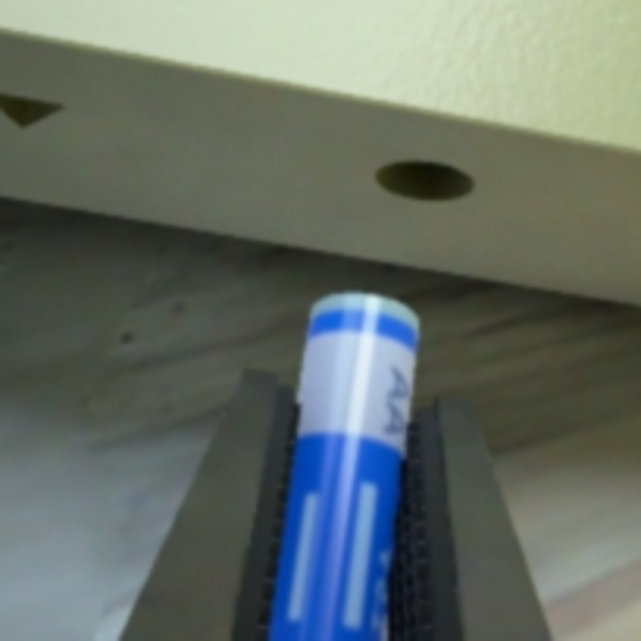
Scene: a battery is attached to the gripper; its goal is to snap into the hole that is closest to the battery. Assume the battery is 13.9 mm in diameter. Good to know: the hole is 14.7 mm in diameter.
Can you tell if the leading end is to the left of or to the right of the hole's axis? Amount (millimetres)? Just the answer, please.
Left, 6 mm
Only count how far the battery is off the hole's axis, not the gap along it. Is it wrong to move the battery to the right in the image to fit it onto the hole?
No
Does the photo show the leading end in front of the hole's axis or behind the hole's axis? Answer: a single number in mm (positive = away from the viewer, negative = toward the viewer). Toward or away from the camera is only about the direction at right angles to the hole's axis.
-16
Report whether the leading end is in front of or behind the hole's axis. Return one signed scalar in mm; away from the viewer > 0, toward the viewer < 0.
-16
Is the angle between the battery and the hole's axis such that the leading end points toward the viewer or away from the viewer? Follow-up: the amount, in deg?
Away, 5°
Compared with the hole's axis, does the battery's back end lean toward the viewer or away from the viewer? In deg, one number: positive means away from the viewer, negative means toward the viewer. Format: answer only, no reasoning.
-5
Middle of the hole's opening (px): [424, 181]
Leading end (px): [365, 313]
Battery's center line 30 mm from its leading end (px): [333, 552]
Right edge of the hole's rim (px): [474, 186]
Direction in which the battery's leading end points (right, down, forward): [0.11, -0.82, 0.56]
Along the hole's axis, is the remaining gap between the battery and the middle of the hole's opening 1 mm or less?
No
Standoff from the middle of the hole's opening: 26 mm
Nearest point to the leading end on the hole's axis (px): [408, 353]
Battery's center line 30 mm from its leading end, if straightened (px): [338, 557]
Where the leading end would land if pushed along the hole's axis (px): [386, 131]
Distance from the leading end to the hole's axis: 17 mm
